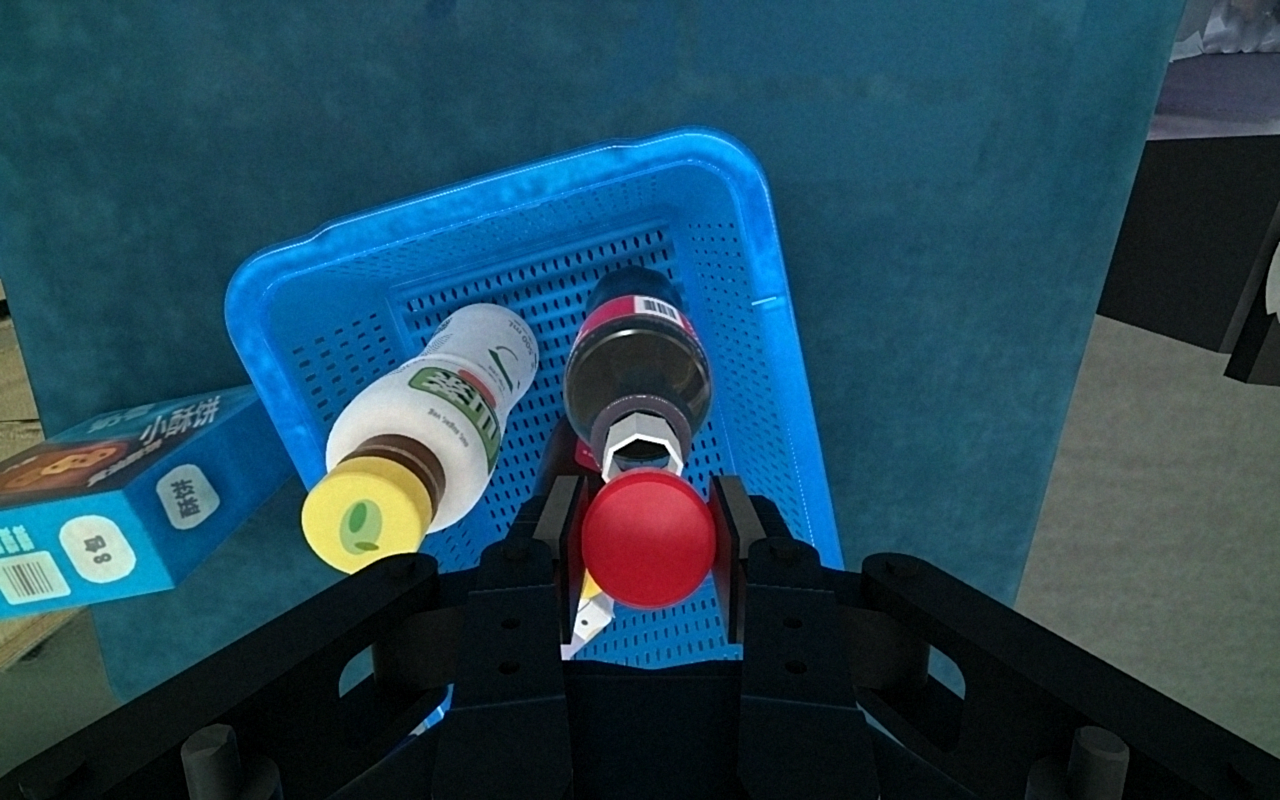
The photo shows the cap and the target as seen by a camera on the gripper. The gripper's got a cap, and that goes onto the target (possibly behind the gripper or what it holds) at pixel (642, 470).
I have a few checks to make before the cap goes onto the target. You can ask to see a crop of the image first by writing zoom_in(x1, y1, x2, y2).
zoom_in(500, 400, 760, 660)
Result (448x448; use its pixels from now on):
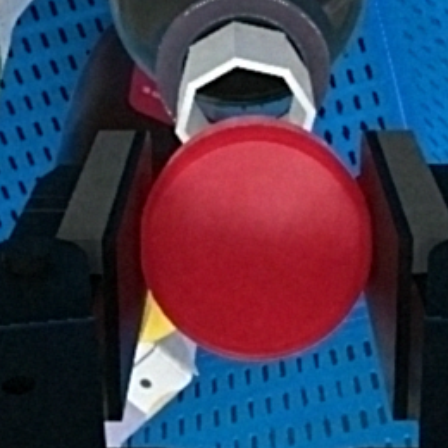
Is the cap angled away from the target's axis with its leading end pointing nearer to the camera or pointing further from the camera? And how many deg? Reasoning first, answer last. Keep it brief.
Leading end at (254,219)
20 mm back along its center line: (256,244)
If it were straight, that would be at (259,301)
The difference has a component of 50.4 px nearer to the camera
At about 6.73 px/mm, that's 50.4 / 6.73 = 7.5 mm
Its back end leans asin(7.5 / 20) = 22° that way, so its leading end points further from the camera
So: 22° further
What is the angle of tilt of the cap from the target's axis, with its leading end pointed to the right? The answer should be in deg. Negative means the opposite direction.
0
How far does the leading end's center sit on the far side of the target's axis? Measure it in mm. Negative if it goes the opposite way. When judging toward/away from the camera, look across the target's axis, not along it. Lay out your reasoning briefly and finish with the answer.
Leading end at (254,219), target at (245,122)
Gap along the axis ≈ 38.0 mm
Pushed straight on, it lands at (248,108)
Its miss has a component of 14.0 px nearer to the camera
Scale that way ≈ 5.13 px/mm
Offset = 14.0 / 5.13 = 2.7 mm
So: -2.7
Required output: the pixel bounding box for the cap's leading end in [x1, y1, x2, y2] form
[151, 116, 357, 324]
